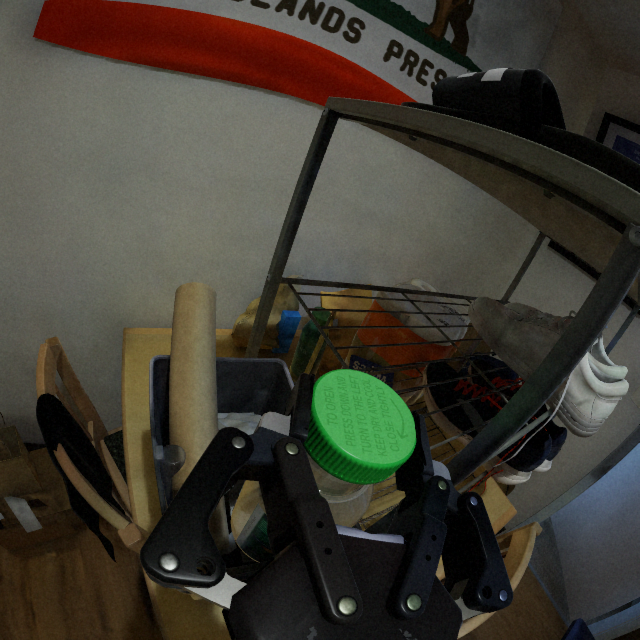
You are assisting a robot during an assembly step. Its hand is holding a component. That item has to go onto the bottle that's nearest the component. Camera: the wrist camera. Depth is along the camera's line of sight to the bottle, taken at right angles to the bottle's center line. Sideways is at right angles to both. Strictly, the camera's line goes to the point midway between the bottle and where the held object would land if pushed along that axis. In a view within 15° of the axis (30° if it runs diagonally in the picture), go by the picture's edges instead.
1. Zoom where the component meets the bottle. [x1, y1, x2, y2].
[230, 360, 440, 570]
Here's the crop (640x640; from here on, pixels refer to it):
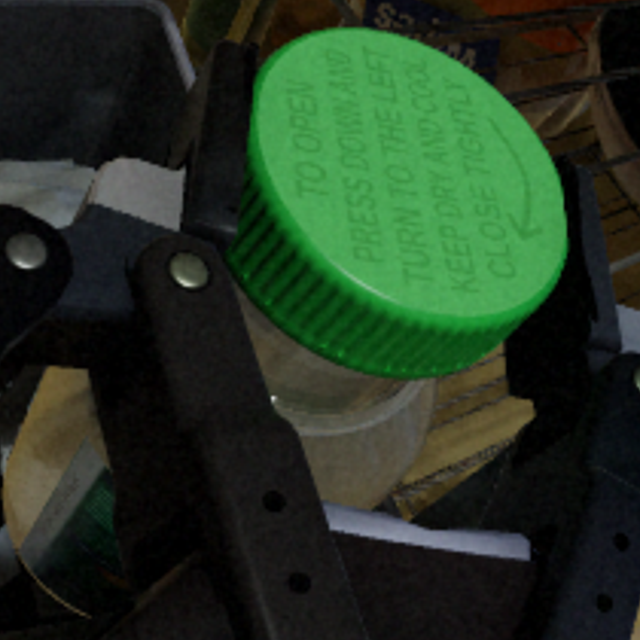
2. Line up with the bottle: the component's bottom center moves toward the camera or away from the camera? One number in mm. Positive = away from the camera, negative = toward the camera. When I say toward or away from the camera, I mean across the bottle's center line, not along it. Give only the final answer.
2
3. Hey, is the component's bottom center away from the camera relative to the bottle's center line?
no
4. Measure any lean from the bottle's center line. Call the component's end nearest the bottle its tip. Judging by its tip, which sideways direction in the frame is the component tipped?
Left
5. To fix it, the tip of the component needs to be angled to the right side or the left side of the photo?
It needs to be angled to the right side.
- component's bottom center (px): [370, 219]
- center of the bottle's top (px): [341, 251]
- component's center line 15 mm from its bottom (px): [415, 168]
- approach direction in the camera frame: [-0.34, 0.79, 0.51]
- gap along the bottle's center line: 13 mm
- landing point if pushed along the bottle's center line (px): [339, 261]
